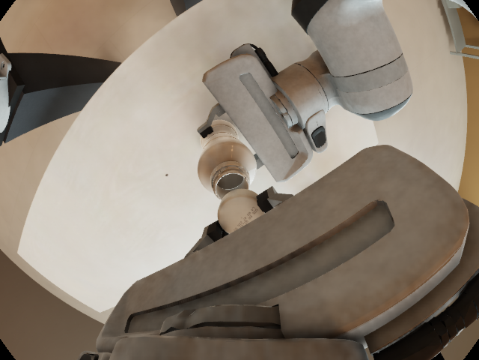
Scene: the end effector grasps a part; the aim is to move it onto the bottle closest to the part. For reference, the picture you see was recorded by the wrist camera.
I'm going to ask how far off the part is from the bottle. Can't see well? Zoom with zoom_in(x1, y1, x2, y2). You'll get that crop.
zoom_in(200, 150, 300, 250)
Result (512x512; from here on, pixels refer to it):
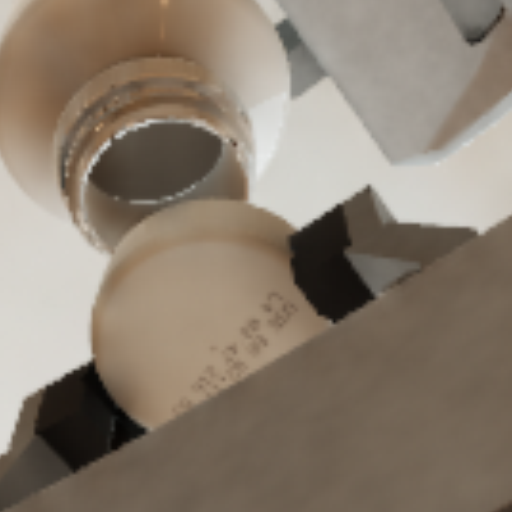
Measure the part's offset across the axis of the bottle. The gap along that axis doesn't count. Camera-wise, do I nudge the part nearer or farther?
nearer
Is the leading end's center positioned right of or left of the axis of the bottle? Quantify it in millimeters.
right, 3.1 mm
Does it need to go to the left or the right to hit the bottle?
left
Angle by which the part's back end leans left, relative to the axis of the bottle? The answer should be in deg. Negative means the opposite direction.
10
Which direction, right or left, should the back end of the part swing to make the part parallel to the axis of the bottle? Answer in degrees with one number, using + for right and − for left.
10
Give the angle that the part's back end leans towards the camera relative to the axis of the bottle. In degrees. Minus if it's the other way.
14
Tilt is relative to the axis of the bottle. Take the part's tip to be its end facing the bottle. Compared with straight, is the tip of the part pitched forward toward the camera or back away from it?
The tip is pitched back away from the camera.
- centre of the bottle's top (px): x=165, y=196
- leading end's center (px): x=216, y=310
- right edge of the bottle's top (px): x=252, y=171
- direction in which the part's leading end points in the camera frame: [0.07, -0.29, 0.95]
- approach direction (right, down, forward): [-0.16, -0.46, 0.87]
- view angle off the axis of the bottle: 31°
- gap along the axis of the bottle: 28.9 mm
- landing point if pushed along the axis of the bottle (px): x=189, y=218
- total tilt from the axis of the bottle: 17°
